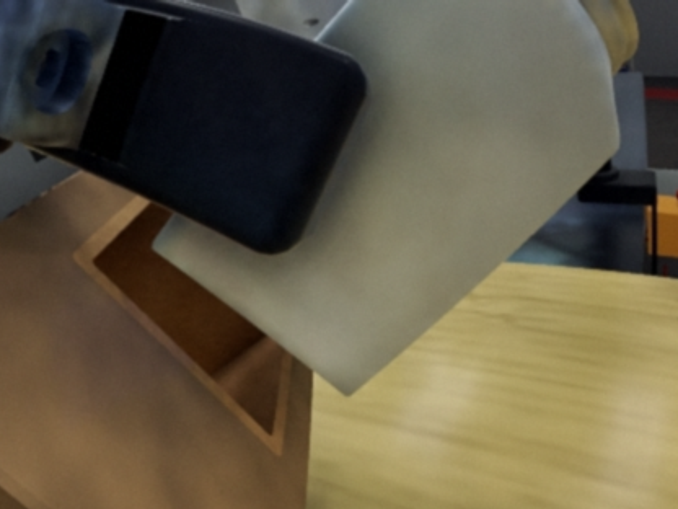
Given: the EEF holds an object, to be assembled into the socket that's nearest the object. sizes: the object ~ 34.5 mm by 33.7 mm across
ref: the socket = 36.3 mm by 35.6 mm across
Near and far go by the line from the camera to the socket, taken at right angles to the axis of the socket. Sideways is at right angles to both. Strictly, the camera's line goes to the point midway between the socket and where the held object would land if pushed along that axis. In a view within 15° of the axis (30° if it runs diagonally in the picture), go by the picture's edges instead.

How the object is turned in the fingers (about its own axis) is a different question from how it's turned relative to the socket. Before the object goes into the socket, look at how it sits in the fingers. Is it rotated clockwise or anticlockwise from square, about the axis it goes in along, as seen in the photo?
It's rotated anticlockwise from square.

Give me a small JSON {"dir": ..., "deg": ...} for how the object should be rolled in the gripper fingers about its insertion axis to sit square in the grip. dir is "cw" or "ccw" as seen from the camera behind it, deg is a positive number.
{"dir": "cw", "deg": 17}

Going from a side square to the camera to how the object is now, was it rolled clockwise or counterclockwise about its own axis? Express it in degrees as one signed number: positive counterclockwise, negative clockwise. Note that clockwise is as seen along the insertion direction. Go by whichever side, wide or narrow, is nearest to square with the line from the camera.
+13

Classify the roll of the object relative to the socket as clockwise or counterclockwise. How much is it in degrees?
counterclockwise, 1 degree

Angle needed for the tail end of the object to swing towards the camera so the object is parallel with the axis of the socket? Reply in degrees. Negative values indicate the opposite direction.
-1

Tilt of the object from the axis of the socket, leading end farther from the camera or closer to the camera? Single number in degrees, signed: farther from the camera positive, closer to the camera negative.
+1

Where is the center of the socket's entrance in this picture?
(211, 296)

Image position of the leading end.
(263, 275)

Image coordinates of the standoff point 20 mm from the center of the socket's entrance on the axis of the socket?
(306, 221)

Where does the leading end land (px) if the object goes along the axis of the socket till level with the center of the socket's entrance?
(221, 308)

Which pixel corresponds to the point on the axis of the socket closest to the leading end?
(253, 263)
